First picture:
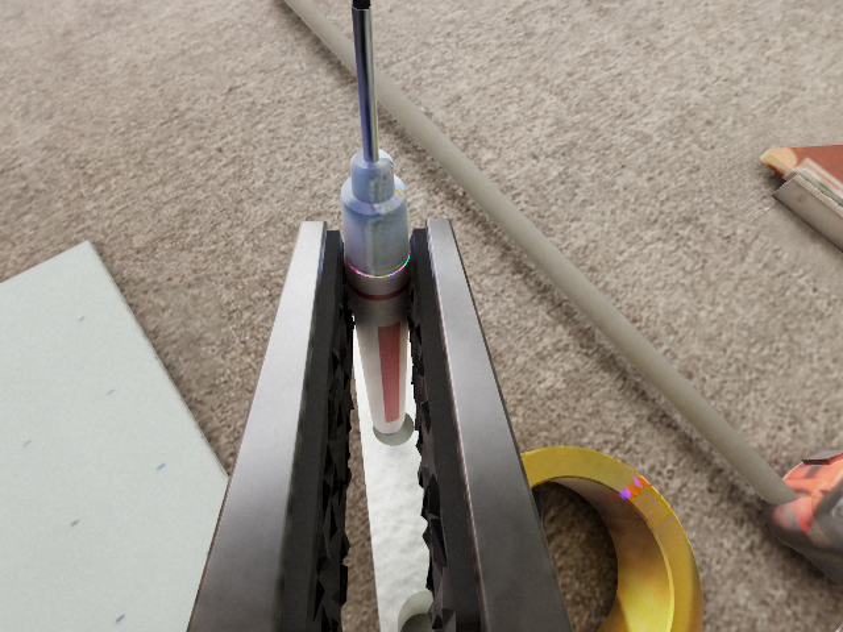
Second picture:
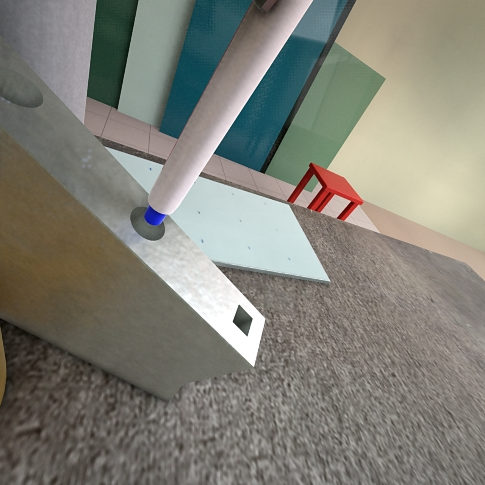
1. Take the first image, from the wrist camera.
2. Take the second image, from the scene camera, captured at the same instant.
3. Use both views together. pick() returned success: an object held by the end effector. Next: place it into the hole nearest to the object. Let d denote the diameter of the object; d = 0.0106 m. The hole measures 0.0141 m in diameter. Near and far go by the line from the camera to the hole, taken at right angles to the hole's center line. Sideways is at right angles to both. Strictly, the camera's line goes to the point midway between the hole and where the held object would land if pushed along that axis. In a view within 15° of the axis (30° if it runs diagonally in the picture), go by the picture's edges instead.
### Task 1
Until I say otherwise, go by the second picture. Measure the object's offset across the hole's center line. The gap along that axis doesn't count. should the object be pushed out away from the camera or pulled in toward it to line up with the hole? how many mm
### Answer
pulled in toward the camera, 2 mm
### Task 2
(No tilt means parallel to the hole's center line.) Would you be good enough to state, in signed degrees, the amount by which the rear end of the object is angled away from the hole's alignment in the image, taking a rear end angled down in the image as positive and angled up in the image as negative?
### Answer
-14°
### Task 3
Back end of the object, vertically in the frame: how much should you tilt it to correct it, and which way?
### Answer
14°, down
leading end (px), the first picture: [388, 426]
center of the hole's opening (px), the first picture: [393, 426]
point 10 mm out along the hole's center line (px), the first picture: [393, 410]
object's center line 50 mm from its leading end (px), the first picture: [384, 363]
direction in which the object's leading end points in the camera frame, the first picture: [-0.05, 0.52, 0.85]
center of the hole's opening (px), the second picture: [148, 223]
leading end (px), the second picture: [152, 219]
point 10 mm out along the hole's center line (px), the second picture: [164, 210]
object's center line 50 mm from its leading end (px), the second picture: [225, 97]
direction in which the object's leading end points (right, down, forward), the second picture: [-0.57, 0.60, 0.56]
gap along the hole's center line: 1 mm
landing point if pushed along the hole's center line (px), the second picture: [150, 220]
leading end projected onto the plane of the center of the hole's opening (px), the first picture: [388, 428]
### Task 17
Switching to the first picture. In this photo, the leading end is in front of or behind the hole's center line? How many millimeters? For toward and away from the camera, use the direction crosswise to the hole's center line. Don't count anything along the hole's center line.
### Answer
0 mm
